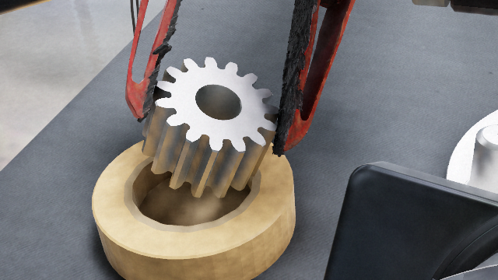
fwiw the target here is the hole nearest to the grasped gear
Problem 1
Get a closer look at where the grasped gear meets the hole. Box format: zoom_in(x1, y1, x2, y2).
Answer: zoom_in(80, 50, 310, 280)
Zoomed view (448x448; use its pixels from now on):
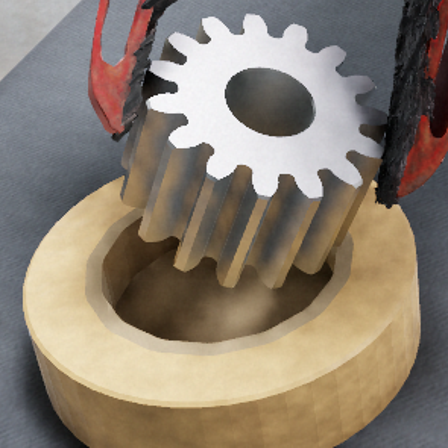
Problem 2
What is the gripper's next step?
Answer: Tilt the grasped gear's top 19° left and 16° away from the camera, pivoting on its bottom. Move the grasped gear 5 mm left and 4 mm toward the camera. Then guide it straight in.
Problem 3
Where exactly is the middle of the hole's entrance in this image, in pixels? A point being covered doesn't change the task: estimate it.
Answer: (219, 259)
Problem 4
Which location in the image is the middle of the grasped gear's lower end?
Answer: (235, 194)
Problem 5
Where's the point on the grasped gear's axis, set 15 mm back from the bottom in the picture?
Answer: (255, 141)
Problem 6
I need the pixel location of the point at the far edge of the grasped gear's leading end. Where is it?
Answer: (229, 108)
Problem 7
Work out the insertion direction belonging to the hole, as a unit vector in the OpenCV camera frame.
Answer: [0.08, 0.80, 0.60]
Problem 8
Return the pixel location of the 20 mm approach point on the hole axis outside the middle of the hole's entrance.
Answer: (203, 173)
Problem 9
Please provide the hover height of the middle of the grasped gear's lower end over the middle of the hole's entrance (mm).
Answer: 12
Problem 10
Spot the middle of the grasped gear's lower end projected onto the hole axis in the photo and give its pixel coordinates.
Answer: (210, 210)
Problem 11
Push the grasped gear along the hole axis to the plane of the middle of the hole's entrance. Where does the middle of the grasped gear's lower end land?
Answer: (242, 243)
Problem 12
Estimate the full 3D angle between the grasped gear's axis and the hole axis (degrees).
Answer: 25
